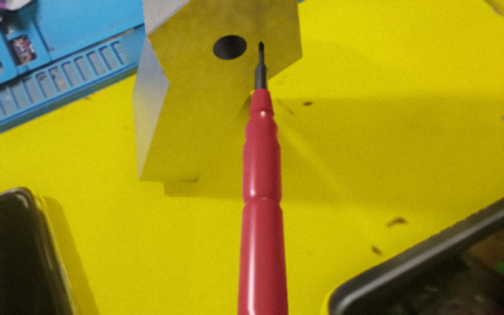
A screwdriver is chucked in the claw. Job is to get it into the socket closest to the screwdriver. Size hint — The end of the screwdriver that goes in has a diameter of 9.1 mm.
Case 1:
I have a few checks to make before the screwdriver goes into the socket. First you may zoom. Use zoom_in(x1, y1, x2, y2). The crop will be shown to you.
zoom_in(180, 0, 320, 140)
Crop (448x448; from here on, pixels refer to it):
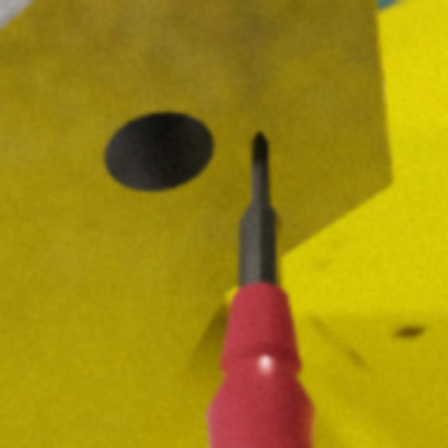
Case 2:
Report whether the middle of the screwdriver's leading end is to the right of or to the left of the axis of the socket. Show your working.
Leading end at [259, 130], socket at [159, 152]
Gap along the axis ≈ 2.0 mm
Pushed straight in, it lands at [255, 115]
Its miss has a component of 102.5 px to the right
Scale that way ≈ 10.63 px/mm
Offset = 102.5 / 10.63 = 9.6 mm
Final answer: Right
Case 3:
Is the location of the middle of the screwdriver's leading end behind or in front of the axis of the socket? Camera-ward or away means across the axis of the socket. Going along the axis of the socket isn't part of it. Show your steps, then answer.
Leading end at [259, 130], socket at [159, 152]
Gap along the axis ≈ 2.0 mm
Pushed straight in, it lands at [255, 115]
Its miss has a component of 13.1 px toward the viewer
Scale that way ≈ 7.49 px/mm
Offset = 13.1 / 7.49 = 1.7 mm
Final answer: In front
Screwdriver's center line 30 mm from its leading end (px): [261, 395]
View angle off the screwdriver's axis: 46°
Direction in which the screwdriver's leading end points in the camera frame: [0.00, -0.86, 0.51]
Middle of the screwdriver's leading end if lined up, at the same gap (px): [162, 168]
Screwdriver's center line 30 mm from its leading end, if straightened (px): [329, 387]
